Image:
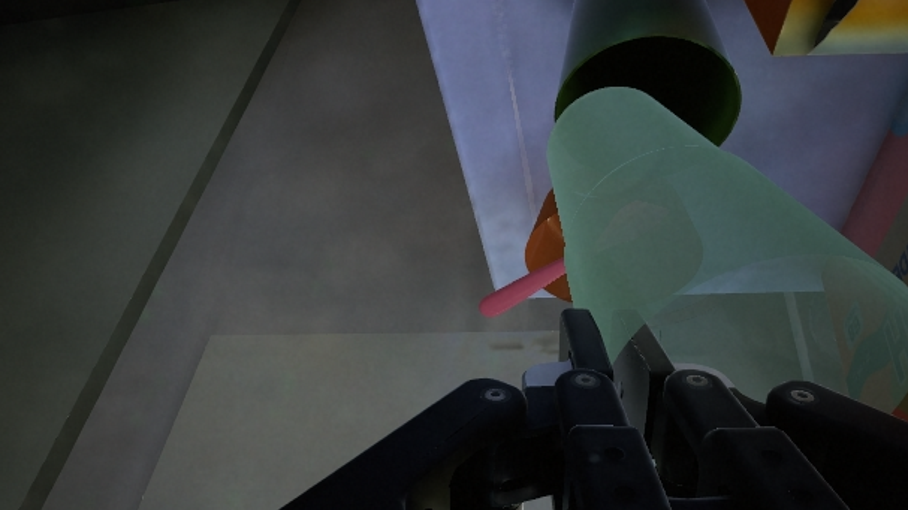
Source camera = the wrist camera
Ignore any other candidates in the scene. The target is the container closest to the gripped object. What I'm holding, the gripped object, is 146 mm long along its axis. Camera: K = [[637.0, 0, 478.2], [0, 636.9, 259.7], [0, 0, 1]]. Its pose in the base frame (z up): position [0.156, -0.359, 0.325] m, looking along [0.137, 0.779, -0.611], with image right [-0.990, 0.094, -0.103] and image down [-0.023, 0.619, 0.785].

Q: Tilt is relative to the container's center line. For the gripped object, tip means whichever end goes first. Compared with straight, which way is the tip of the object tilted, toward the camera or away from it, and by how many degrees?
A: Away from the camera, 16.0°

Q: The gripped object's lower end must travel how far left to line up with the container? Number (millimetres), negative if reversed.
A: -16.5

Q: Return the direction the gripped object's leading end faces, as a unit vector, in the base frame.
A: [0.21, 0.30, -0.93]

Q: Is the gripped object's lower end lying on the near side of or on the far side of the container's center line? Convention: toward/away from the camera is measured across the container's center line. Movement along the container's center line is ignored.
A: far side

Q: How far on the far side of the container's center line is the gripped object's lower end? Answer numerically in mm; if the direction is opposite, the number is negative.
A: 4.9

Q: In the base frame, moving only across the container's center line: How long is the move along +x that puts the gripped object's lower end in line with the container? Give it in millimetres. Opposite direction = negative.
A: -15.7

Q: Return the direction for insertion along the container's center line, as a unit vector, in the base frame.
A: [0.00, 0.00, -1.00]

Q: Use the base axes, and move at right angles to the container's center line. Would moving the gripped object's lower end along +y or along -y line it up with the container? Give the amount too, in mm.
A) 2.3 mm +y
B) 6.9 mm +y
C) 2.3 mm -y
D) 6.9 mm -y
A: D

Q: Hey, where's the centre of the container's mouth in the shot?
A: (644, 114)

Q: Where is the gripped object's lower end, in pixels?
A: (607, 145)

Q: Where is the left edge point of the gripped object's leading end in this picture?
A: (546, 158)

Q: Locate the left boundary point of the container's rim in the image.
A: (557, 123)

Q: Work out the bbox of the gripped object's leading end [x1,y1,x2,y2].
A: [546, 85, 667, 199]

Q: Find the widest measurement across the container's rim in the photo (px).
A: 183 px

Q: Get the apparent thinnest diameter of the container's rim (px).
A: 138 px

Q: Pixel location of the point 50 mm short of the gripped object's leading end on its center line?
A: (641, 201)

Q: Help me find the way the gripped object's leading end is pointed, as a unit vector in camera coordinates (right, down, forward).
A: [-0.08, -0.55, 0.83]

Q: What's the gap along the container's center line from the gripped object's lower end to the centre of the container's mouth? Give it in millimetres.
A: 12.0 mm

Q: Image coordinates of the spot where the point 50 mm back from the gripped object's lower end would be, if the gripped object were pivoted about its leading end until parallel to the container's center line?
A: (609, 234)

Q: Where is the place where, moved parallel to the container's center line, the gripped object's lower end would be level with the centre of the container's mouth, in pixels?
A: (606, 127)

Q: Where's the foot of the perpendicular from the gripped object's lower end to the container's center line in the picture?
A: (646, 133)
